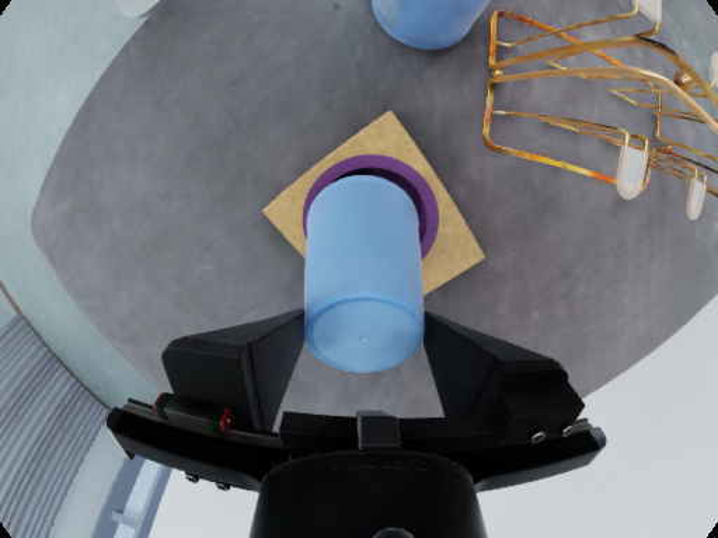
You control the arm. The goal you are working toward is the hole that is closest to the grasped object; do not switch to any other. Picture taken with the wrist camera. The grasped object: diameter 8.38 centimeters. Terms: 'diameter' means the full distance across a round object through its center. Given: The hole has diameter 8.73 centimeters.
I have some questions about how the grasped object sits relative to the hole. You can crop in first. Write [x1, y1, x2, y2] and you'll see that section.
[170, 160, 420, 410]
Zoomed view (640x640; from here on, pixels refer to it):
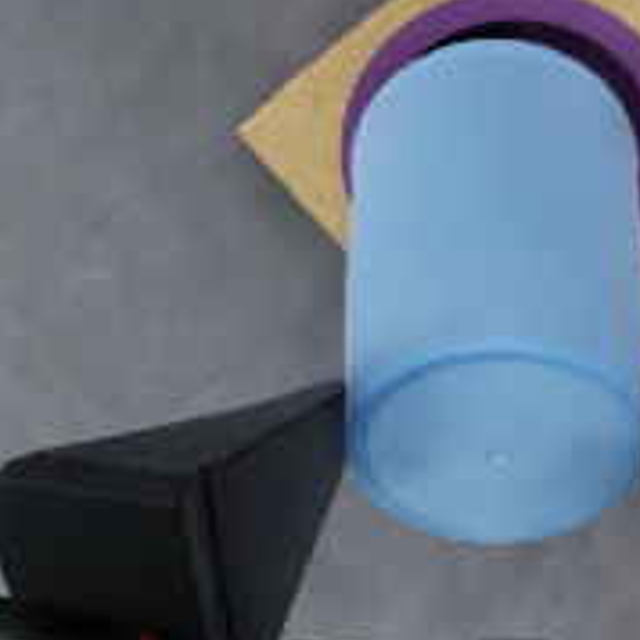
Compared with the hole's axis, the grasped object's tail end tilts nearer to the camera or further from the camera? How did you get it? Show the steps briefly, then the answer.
If it were straight, the grasped object would be seen about 21° from end-on
It's seen about 29° from end-on
Its tail end leans 29 - 21 = 8° further from the camera, so its leading end points nearer to the camera
Answer: further
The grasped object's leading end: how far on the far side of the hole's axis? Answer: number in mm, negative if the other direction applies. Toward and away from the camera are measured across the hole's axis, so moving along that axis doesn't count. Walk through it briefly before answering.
Leading end at (495, 173), hole at (516, 162)
Gap along the axis ≈ 7.9 mm
Pushed straight in, it lands at (495, 164)
Its miss has a component of 1.4 px further from the camera
Scale that way ≈ 3.1 px/mm
Offset = 1.4 / 3.1 = 0.5 mm
Answer: 0.5
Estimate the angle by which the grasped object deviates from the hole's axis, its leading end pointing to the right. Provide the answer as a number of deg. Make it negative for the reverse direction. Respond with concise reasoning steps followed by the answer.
Leading end at (495, 173)
50 mm back along its center line: (496, 274)
If it were straight, that would be at (493, 250)
The difference has a component of 1.4 px to the right
At about 4.26 px/mm, that's 1.4 / 4.26 = 0.3 mm
Its tail end leans asin(0.3 / 50) = 0° that way
Answer: 0
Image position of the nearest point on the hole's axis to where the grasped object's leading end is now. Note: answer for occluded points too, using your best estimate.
(516, 171)
